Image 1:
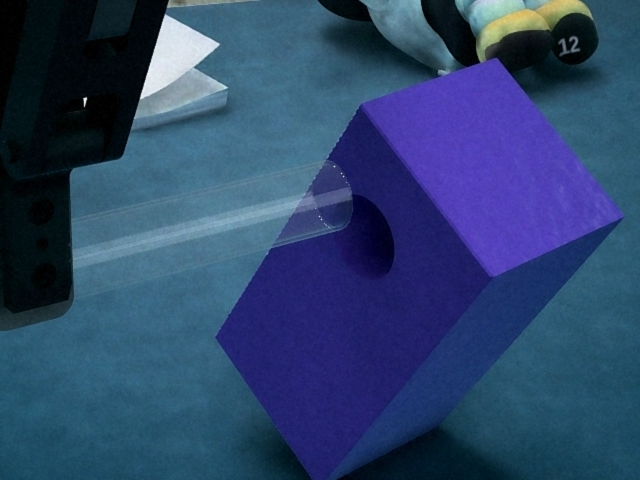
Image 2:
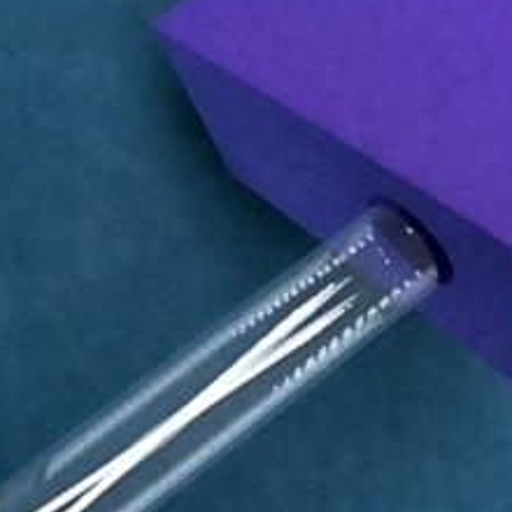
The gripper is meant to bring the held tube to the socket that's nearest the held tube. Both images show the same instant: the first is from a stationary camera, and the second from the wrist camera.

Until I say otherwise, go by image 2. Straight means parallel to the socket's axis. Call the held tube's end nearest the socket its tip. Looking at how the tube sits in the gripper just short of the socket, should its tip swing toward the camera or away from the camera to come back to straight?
Its tip should swing 4.9° toward the camera.

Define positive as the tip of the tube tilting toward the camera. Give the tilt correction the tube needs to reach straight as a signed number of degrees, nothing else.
4.9

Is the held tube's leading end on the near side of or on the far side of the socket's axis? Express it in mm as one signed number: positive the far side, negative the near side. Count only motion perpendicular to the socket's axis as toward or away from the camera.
-14.4
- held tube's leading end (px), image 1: x=332, y=195
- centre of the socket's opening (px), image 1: x=362, y=237
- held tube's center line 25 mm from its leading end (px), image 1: x=256, y=213
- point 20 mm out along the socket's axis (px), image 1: x=309, y=259
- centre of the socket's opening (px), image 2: x=410, y=239
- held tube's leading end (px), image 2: x=403, y=248
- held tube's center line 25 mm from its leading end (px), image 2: x=302, y=325
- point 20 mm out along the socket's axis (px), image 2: x=342, y=303
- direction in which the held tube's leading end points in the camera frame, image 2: [0.74, -0.57, 0.35]
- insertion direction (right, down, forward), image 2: [0.70, -0.66, 0.27]
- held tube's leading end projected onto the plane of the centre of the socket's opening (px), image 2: x=428, y=224
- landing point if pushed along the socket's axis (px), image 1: x=351, y=187

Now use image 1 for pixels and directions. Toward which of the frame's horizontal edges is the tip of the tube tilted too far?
Toward the bottom edge
